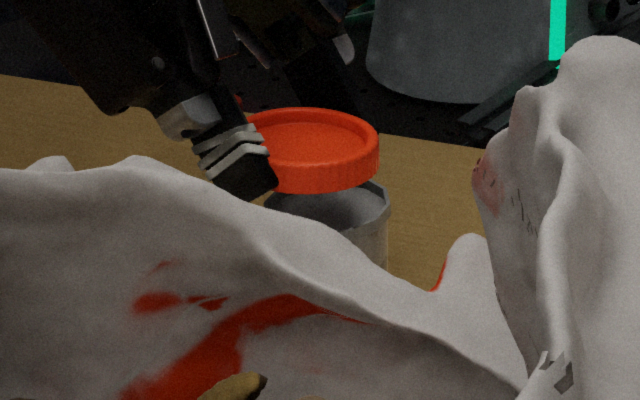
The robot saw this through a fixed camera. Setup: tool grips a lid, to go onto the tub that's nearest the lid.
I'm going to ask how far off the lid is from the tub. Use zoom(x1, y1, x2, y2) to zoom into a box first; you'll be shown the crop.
zoom(190, 10, 500, 320)
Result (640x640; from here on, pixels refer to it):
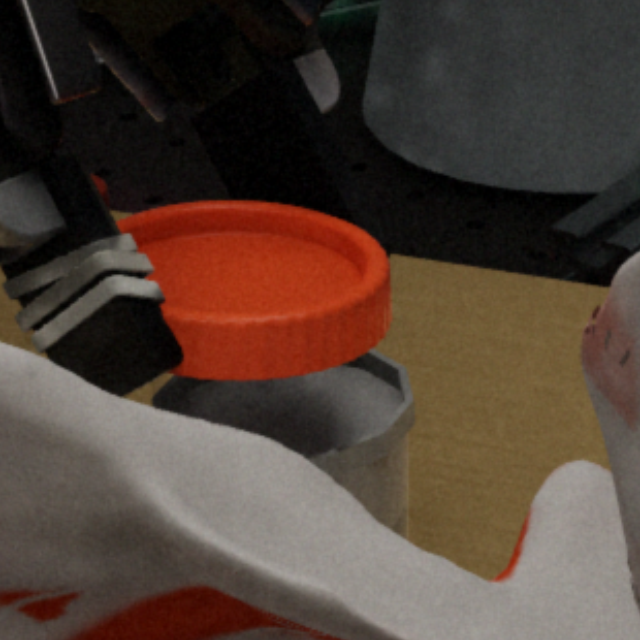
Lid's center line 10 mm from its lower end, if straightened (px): x=228, y=260
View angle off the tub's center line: 62°

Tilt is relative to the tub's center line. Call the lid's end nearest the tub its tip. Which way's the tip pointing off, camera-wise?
Toward the camera.

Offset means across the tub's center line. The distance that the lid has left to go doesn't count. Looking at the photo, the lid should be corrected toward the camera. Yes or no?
No
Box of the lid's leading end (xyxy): [76, 252, 391, 382]
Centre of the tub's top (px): x=281, y=398
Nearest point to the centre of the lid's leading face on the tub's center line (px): x=268, y=276

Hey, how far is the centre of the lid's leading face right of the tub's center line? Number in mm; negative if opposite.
-6.3

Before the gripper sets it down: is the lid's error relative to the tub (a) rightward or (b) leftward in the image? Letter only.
b
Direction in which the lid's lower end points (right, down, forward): [-0.02, 0.90, 0.43]

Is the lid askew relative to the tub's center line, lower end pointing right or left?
Left

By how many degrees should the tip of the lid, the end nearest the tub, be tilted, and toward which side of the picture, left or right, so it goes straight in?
6° to the right
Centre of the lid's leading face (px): x=234, y=314
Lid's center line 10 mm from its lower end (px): x=235, y=258
